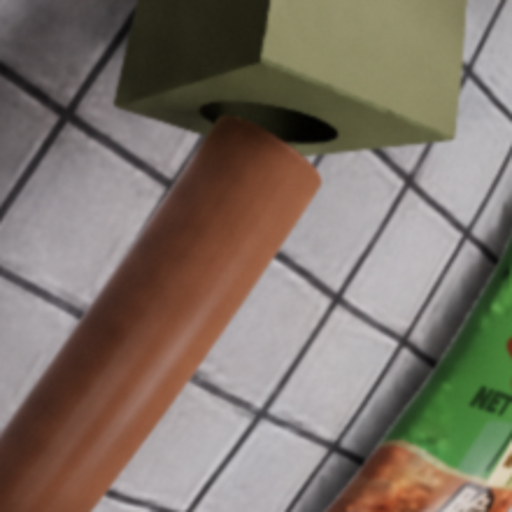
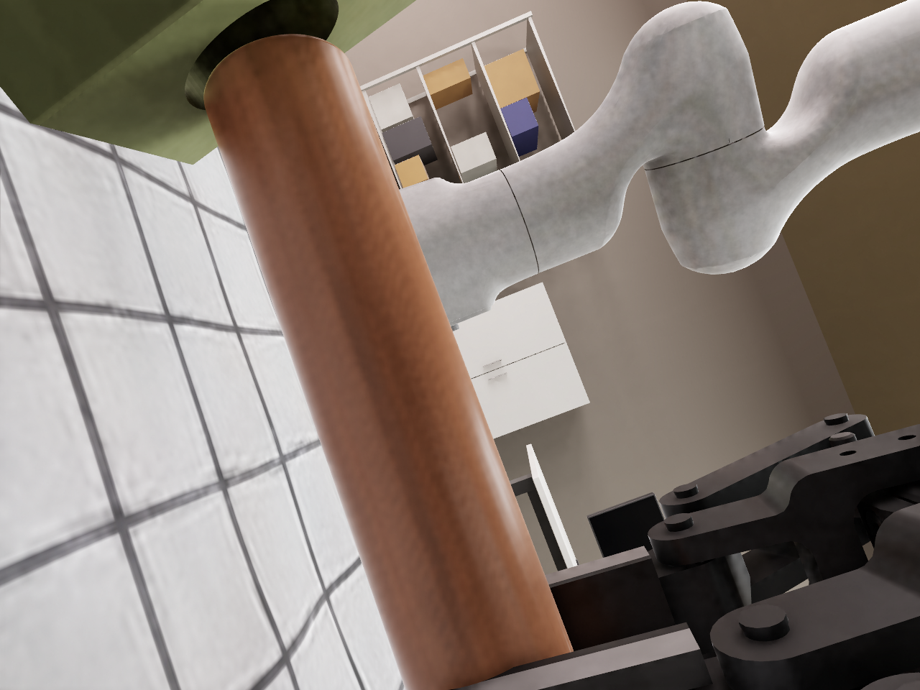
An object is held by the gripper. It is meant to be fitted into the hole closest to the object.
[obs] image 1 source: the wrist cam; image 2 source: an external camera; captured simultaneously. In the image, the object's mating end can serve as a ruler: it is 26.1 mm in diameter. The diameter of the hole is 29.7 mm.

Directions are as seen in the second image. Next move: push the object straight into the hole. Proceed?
Not yet. Swing the object's tail end 14.0° right and 18.4° away from the camera, pivoting on its leading end. Shift the object 3.1 mm toward the camera. Then slide it straight in.
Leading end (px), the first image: x=272, y=147
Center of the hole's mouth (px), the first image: x=268, y=123
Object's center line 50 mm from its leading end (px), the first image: x=137, y=344
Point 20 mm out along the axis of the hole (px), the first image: x=250, y=217
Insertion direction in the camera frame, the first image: [0.21, -0.96, 0.16]
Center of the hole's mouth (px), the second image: x=265, y=54
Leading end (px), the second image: x=280, y=86
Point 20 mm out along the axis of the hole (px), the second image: x=338, y=159
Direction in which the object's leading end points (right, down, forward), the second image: [-0.35, -0.93, 0.10]
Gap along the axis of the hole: 4.3 mm
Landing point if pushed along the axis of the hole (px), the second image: x=264, y=64
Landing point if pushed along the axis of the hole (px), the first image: x=276, y=128
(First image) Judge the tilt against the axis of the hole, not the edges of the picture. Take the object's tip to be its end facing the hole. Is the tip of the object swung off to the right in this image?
Yes.
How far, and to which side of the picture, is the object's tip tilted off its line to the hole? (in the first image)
23.0° to the right
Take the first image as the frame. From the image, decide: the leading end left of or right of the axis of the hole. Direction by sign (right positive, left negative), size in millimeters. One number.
1.9
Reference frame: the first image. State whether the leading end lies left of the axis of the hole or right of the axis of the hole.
Right
